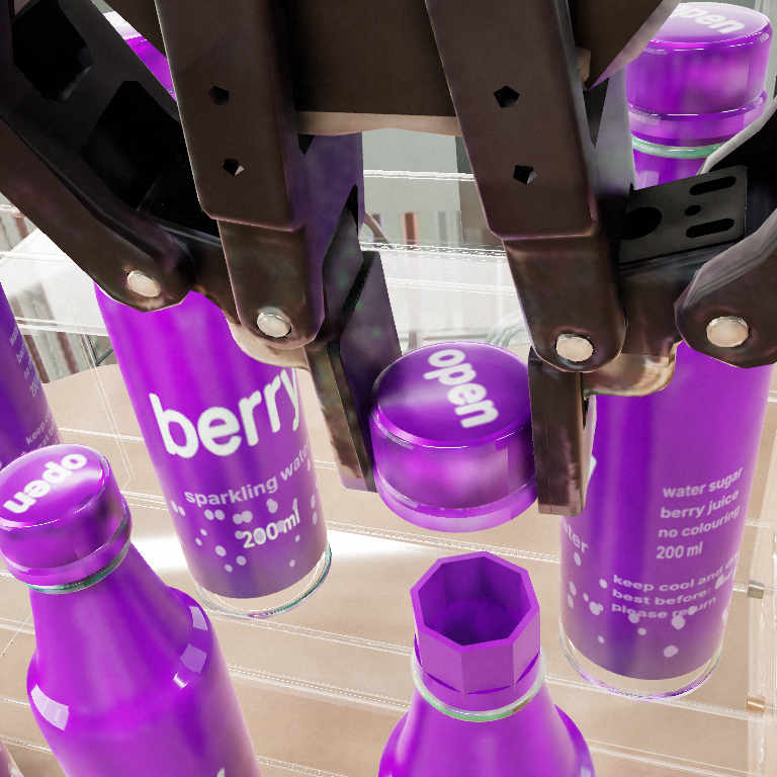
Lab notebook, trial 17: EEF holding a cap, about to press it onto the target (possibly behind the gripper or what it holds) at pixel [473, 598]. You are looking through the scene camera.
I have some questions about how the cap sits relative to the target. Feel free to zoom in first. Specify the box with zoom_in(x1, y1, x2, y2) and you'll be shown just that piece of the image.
zoom_in(240, 280, 700, 740)
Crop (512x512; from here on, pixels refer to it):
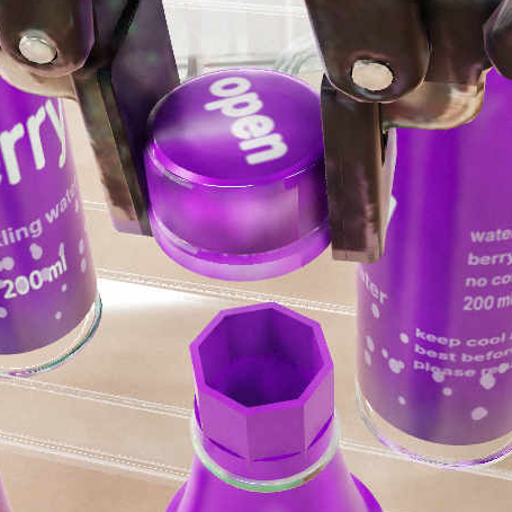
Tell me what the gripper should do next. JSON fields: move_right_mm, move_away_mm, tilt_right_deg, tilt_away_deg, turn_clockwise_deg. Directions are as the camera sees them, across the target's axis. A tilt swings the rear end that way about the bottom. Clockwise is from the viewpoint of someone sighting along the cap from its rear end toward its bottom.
{"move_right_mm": 0.7, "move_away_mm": -4.7, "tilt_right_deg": 0, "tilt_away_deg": 2, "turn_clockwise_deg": 0}
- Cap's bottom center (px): (244, 209)
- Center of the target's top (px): (259, 355)
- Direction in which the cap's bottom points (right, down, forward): [0.10, 0.77, 0.63]
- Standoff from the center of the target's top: 0.0282 m
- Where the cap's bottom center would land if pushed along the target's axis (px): (253, 333)
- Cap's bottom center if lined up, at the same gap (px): (251, 230)
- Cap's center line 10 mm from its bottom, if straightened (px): (241, 159)
